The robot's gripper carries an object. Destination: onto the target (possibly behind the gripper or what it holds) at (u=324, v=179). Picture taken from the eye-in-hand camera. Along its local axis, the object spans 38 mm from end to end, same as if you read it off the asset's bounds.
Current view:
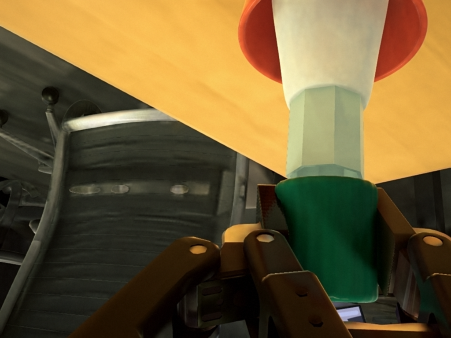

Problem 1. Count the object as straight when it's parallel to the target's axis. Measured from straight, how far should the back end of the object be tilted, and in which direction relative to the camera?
11°, toward the camera
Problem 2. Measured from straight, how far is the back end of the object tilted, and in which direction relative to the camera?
11°, away from the camera
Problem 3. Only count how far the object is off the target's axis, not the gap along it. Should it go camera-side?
No.
